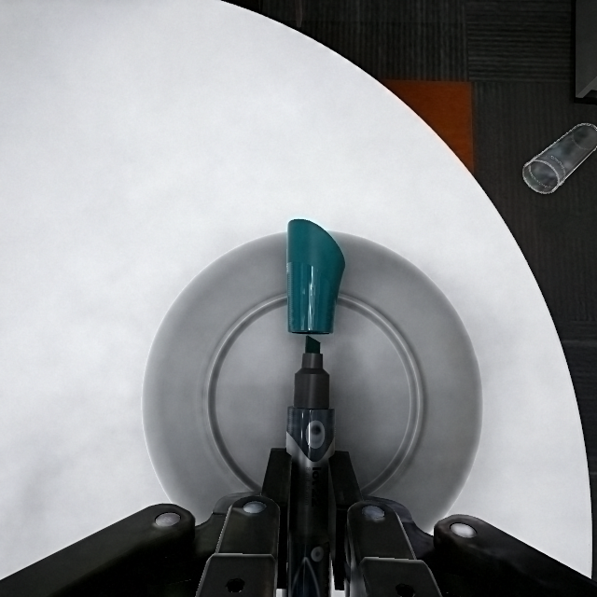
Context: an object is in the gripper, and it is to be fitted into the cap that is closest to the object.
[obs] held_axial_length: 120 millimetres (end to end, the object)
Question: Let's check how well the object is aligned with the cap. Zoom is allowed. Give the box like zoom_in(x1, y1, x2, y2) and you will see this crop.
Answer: zoom_in(270, 310, 380, 420)
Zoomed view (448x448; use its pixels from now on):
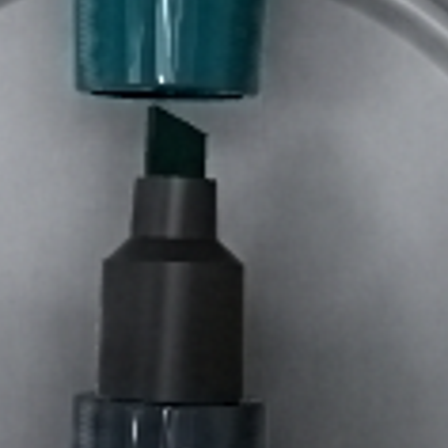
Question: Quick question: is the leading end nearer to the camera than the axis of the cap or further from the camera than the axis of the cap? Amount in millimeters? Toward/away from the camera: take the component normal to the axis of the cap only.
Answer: Unclear from this view: somewhere between 13.0 mm nearer and 10.0 mm further. I'd look again from closer, or from another side.
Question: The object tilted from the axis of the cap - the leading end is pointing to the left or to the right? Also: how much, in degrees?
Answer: 0°
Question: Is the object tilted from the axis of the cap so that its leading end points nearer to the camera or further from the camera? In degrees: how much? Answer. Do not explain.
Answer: further, 3°
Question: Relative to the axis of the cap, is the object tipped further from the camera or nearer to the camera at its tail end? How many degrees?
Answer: nearer, 3°
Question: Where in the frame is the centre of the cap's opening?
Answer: (166, 95)
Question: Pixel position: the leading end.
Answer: (167, 106)
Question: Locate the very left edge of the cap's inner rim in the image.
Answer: (89, 92)
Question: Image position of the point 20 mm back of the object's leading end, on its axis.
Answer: (161, 345)
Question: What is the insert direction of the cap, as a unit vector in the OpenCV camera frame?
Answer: [0.03, -0.99, 0.14]
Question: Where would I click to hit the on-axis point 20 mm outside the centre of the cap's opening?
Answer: (160, 327)
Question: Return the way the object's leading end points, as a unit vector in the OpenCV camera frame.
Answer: [0.03, -0.98, 0.19]
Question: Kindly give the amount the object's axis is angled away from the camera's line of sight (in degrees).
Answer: 84°
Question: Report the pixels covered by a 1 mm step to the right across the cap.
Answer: 11.4
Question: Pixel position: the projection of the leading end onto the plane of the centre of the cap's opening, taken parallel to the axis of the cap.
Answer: (168, 93)
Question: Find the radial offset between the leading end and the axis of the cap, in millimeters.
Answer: 2.9 mm
